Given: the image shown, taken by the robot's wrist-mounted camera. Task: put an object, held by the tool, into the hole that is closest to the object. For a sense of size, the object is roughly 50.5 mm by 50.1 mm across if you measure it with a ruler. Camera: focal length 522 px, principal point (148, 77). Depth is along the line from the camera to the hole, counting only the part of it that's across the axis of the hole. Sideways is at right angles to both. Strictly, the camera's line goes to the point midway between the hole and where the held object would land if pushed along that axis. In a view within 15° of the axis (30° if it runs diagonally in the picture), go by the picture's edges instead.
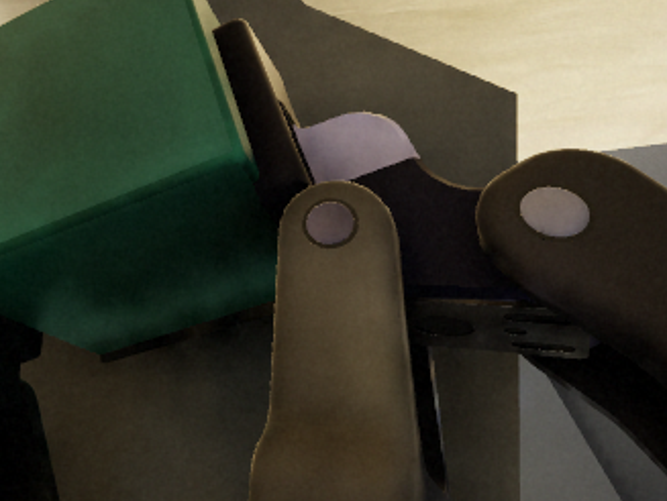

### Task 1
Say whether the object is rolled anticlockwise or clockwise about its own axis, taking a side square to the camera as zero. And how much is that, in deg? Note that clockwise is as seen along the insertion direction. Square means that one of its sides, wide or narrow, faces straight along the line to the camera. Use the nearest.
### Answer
Clockwise, 29 deg

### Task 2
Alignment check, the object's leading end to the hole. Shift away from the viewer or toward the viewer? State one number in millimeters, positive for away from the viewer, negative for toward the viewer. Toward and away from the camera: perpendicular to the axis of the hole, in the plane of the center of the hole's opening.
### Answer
+4.3

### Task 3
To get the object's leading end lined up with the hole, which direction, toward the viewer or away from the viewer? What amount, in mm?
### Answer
Away, 4.3 mm

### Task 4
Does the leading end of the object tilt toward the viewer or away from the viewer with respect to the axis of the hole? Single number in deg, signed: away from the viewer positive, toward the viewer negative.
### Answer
0

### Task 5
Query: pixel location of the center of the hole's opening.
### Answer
(189, 213)

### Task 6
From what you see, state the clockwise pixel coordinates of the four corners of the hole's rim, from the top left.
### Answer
(86, 159), (262, 86), (342, 292), (100, 366)

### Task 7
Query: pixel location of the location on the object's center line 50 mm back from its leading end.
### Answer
(61, 87)

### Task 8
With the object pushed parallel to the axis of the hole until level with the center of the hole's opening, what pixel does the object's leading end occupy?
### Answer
(199, 224)

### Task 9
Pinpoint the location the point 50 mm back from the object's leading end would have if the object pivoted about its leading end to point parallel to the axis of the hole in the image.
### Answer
(61, 89)
